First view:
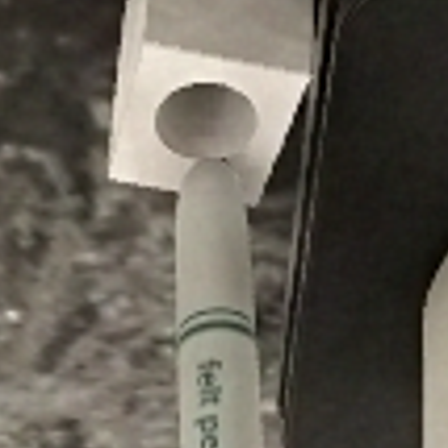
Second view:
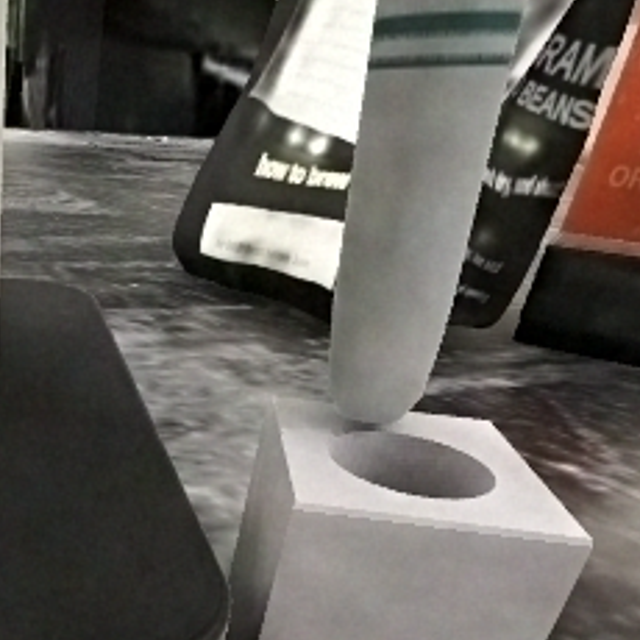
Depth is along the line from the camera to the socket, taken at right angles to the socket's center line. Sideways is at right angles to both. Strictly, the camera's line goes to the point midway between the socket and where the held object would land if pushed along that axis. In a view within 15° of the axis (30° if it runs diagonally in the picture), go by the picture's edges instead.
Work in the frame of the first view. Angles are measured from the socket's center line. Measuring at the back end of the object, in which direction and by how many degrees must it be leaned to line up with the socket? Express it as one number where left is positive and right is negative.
+5°
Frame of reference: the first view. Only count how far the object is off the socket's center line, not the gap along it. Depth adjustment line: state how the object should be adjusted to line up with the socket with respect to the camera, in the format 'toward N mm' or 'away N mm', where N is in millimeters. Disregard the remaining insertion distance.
toward 8.3 mm
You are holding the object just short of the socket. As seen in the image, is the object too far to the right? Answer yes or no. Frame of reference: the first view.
Yes
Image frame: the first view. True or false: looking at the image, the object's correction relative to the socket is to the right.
False
